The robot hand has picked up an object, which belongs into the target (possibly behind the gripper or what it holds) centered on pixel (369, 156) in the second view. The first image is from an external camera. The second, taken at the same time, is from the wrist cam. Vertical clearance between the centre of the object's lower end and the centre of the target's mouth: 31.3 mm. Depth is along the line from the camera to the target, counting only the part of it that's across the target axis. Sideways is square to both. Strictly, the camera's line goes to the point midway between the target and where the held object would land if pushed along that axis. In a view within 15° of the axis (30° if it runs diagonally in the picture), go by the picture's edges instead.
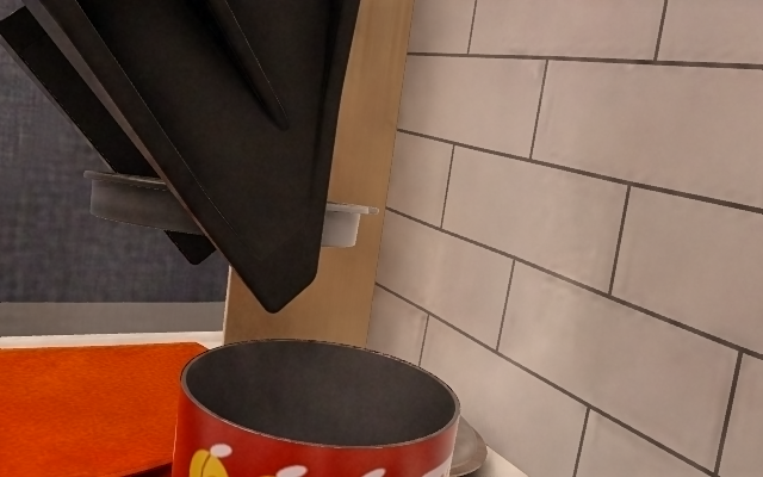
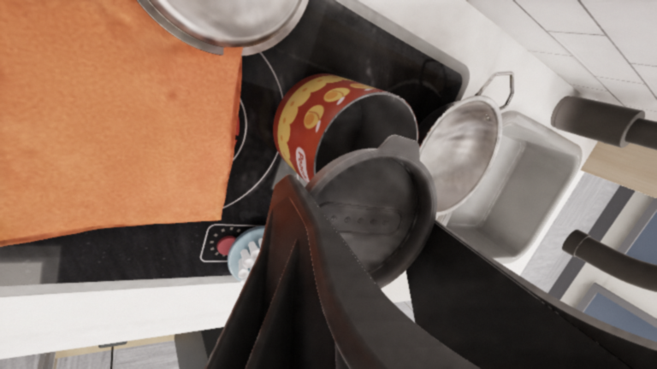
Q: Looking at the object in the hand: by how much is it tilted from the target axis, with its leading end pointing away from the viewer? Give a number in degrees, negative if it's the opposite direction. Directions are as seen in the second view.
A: 7
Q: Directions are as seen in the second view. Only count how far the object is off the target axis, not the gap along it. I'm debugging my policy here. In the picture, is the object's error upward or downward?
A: Downward
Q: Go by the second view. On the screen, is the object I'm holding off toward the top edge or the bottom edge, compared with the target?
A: bottom
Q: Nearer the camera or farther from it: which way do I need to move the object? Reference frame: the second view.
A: Farther from it.
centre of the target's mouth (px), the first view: [323, 384]
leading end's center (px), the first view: [226, 230]
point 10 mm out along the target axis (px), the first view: [328, 343]
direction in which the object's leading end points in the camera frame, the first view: [-0.13, 0.99, 0.05]
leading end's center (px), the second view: [358, 218]
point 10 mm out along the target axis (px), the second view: [382, 163]
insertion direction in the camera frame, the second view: [-0.49, -0.43, 0.76]
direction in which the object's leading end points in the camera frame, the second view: [-0.42, -0.37, 0.83]
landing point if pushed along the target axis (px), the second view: [322, 186]
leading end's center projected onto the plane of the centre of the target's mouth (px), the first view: [212, 356]
